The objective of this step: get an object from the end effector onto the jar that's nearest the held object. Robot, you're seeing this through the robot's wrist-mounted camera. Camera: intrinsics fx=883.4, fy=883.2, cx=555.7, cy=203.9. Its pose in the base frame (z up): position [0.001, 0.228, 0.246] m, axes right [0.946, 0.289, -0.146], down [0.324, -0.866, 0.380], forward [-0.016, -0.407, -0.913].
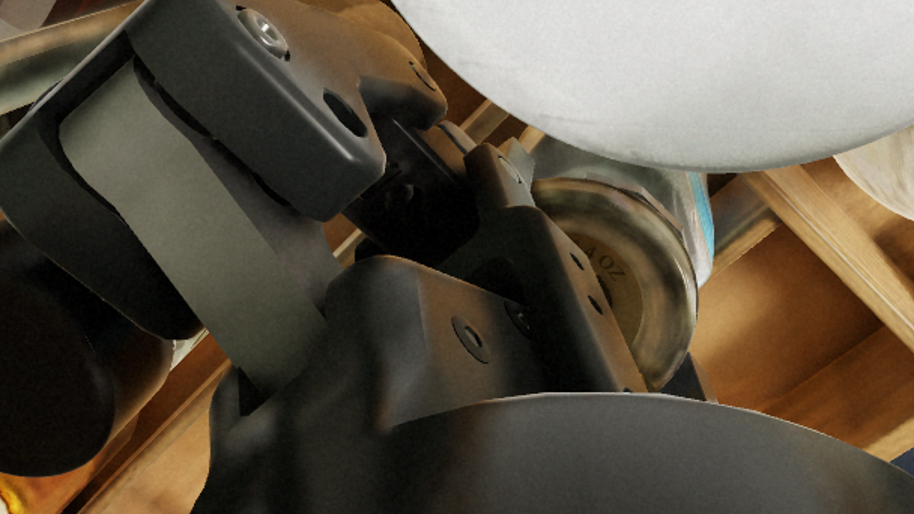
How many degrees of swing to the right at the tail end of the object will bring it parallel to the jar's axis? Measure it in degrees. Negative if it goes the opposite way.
0

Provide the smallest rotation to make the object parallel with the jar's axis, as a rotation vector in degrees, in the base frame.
[4, 0, 0]

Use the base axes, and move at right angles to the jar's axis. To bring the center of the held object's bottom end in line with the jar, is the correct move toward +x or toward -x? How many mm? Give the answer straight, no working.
+x, 2 mm

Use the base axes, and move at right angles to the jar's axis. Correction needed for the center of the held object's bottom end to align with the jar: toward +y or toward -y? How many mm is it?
0 mm

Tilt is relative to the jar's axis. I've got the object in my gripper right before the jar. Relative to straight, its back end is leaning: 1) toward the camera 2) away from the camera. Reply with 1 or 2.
1

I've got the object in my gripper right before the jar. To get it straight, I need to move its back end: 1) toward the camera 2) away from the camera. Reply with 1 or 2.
2
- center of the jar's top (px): (585, 278)
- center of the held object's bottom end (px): (569, 297)
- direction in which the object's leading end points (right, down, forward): [0.13, -0.33, 0.94]
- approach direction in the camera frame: [0.15, -0.38, 0.91]

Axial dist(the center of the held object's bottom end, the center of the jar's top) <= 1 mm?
no
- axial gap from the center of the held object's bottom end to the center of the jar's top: 9 mm
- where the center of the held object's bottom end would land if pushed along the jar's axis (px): (575, 276)
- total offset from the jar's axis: 2 mm
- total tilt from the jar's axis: 4°
